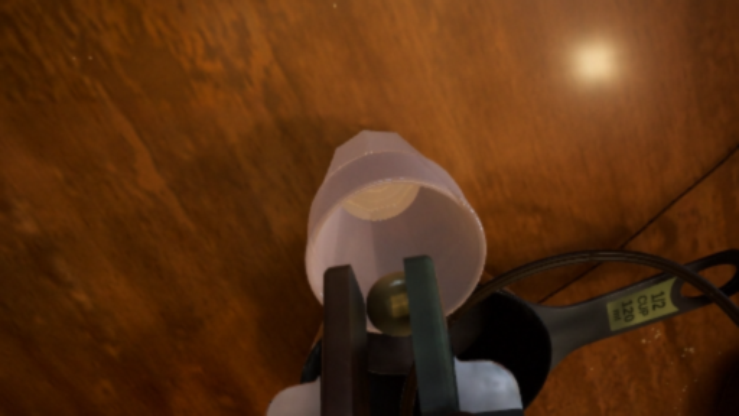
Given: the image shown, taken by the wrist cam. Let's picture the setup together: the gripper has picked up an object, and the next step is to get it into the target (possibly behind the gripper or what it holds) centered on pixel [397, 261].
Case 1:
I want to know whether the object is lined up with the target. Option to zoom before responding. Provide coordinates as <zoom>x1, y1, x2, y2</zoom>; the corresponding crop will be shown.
<zoom>290, 86, 620, 416</zoom>
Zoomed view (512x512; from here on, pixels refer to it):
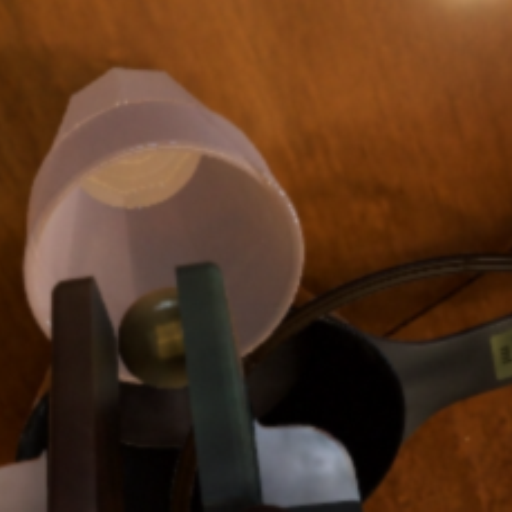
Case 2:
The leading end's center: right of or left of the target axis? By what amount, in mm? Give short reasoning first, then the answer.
Leading end at (167, 327), target at (165, 272)
Gap along the axis ≈ 17.0 mm
Pushed straight in, it lands at (154, 273)
Its miss has a component of 10.9 px left
Scale that way ≈ 5.57 px/mm
Offset = 10.9 / 5.57 = 2.0 mm
Final answer: 2.0 mm left
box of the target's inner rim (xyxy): [34, 153, 293, 378]
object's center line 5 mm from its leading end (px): (171, 343)
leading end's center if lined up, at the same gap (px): (179, 326)
